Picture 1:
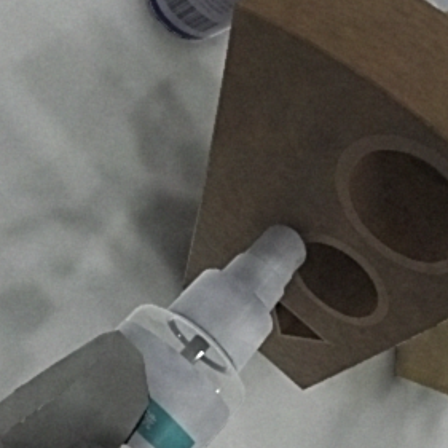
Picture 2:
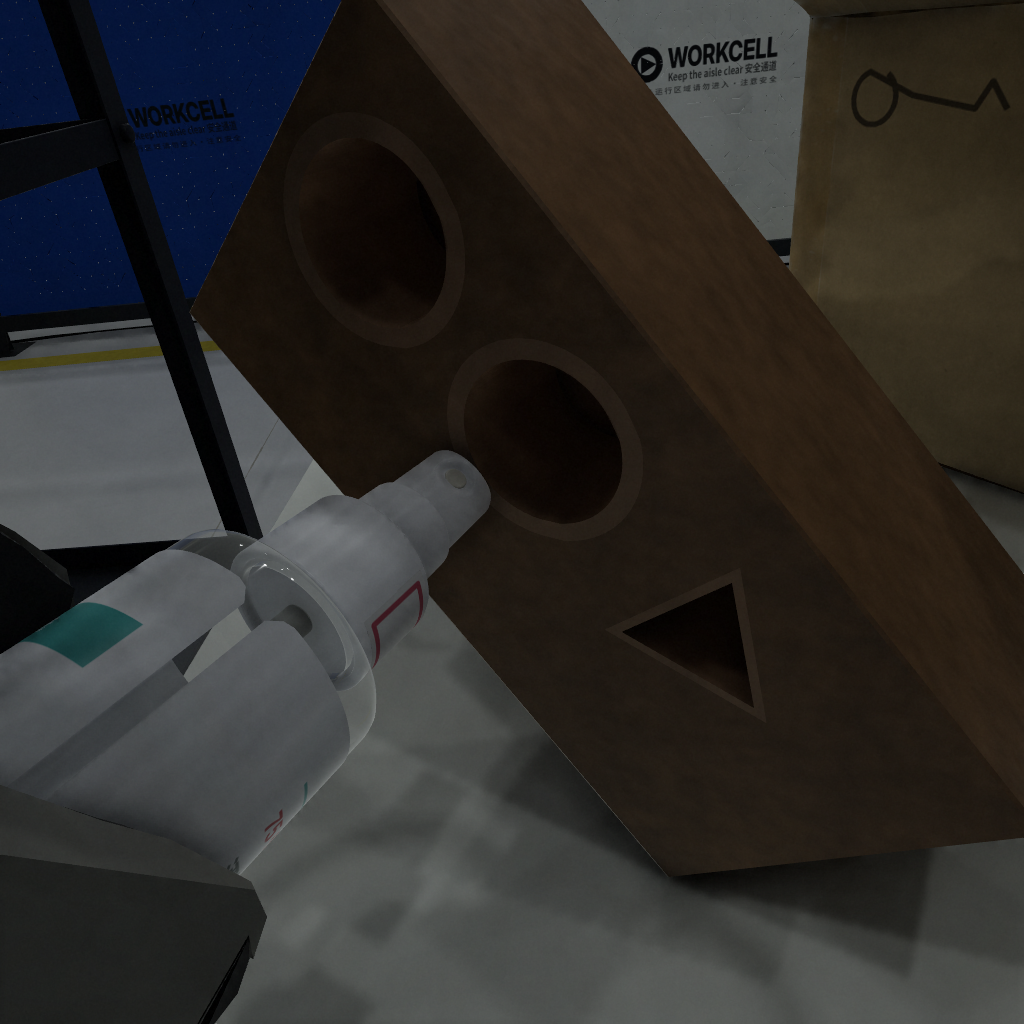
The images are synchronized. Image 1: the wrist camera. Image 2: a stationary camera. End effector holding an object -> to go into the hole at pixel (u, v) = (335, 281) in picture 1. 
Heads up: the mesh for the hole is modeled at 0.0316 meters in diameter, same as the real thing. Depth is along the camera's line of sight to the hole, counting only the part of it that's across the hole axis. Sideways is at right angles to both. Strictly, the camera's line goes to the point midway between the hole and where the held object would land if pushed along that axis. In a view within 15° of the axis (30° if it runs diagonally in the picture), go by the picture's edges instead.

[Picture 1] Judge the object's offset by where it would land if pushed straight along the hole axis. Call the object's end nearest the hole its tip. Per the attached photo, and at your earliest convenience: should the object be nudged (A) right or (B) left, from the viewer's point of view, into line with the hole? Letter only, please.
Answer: A
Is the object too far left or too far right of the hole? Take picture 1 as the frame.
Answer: left
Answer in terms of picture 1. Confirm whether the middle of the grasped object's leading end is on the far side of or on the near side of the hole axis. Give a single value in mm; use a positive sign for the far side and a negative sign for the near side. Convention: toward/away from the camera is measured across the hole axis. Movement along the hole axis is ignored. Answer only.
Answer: -4.0
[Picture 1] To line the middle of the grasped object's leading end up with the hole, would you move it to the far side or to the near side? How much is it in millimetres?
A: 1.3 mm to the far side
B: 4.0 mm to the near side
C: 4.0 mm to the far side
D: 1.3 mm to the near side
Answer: C
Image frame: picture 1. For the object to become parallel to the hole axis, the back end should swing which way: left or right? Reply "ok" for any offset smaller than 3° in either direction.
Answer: ok
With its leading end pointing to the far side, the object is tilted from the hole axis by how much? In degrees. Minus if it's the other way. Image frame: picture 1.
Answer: 0
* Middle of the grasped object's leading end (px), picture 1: (288, 241)
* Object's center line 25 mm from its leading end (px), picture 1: (242, 296)
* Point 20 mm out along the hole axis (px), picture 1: (302, 325)
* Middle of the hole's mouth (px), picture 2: (539, 445)
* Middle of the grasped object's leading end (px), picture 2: (460, 482)
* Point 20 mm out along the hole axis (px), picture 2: (476, 501)
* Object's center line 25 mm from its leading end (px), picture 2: (376, 553)
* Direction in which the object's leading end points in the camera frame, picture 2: [0.52, -0.50, 0.69]
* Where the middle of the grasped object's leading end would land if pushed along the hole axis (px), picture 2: (467, 476)
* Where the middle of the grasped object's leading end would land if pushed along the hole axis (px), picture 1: (292, 237)
